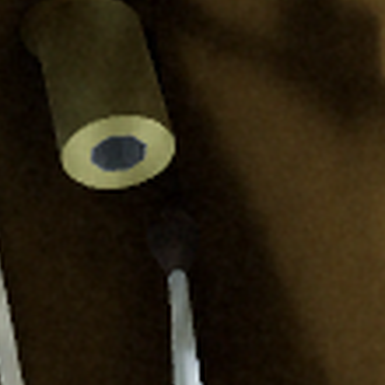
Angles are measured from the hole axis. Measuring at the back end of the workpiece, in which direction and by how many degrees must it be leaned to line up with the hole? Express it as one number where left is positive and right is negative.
-6°

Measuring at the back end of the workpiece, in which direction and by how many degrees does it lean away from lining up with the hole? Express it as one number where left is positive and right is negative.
+6°

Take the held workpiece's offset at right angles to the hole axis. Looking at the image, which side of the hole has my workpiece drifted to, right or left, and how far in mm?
Right, 8.9 mm

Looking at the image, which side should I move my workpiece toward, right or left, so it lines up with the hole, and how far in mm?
Left, 8.9 mm

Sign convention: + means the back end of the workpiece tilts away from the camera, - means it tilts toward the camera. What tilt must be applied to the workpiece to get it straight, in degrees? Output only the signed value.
+8

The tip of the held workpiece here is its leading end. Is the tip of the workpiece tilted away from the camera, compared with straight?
Yes
